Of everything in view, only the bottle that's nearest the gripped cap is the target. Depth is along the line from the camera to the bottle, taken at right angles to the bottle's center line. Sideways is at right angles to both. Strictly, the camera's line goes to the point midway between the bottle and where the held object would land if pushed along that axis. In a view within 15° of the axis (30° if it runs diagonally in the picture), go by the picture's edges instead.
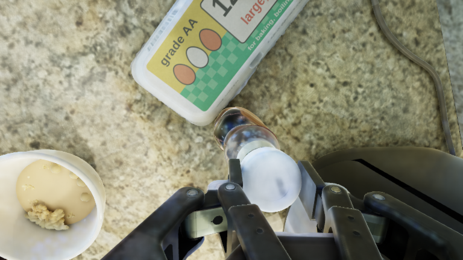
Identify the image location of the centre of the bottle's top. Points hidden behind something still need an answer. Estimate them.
(262, 169)
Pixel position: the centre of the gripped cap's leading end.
(266, 176)
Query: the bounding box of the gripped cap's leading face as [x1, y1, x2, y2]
[237, 147, 295, 205]
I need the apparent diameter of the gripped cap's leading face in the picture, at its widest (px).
58 px
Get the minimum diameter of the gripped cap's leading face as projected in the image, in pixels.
58 px
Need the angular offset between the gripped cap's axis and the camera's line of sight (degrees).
13 degrees
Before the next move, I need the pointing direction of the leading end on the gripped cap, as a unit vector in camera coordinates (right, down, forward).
[0.00, 0.01, 1.00]
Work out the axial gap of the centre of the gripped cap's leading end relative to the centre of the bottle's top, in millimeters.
10.7 mm
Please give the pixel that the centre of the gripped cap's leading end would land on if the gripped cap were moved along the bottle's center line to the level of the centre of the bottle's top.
(263, 169)
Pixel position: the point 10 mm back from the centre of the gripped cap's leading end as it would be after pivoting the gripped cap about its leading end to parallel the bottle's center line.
(270, 182)
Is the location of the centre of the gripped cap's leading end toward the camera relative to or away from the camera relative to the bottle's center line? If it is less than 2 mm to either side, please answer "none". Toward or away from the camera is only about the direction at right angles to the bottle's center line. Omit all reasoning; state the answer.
none
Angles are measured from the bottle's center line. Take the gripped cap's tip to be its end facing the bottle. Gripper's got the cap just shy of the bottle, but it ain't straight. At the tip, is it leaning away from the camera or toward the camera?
Away
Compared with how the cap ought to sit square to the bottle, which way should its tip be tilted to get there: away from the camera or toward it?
Toward it
